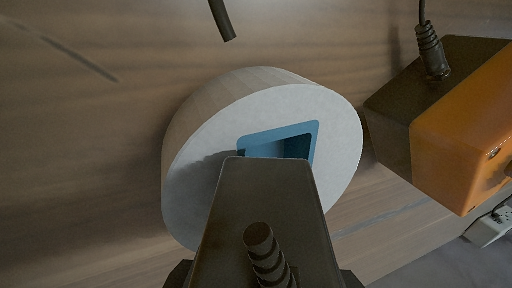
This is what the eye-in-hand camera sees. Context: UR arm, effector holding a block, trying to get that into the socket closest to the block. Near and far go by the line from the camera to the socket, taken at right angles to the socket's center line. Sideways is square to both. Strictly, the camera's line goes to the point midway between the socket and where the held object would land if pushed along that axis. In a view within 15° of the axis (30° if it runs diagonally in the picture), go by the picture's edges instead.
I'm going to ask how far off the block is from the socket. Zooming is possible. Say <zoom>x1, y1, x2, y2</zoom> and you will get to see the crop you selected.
<zoom>120, 48, 360, 288</zoom>
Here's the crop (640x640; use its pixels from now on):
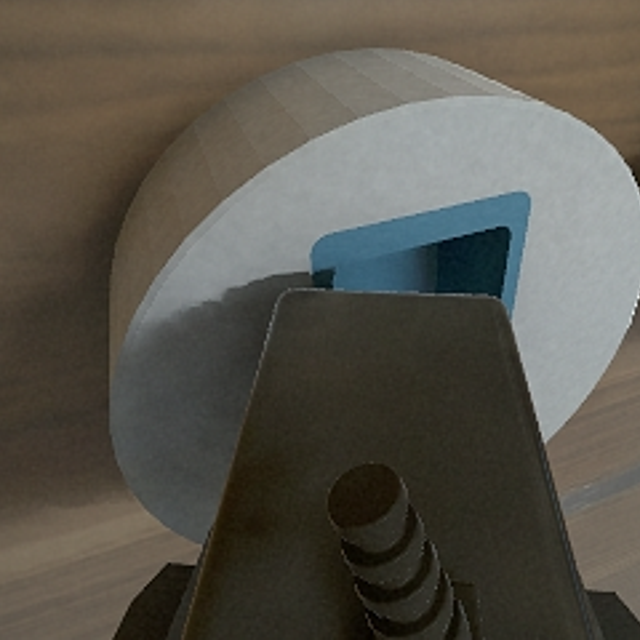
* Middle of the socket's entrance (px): (421, 380)
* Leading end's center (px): (385, 426)
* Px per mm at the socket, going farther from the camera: 3.4
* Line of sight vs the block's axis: 52.8°
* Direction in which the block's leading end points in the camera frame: [0.05, -0.57, 0.82]
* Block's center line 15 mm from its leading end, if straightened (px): (430, 510)
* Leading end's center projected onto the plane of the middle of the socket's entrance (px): (363, 385)

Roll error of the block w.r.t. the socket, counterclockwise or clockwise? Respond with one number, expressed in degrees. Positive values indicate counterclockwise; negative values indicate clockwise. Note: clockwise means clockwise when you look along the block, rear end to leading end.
-1.8

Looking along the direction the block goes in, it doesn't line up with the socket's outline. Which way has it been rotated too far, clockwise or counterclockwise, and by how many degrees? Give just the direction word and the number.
clockwise 1.8

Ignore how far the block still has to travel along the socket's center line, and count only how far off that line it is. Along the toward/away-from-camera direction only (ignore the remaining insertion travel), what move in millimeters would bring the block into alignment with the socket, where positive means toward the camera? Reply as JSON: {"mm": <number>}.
{"mm": -7.2}

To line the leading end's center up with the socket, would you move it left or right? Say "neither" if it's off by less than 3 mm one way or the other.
Right

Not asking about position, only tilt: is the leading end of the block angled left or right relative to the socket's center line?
Right
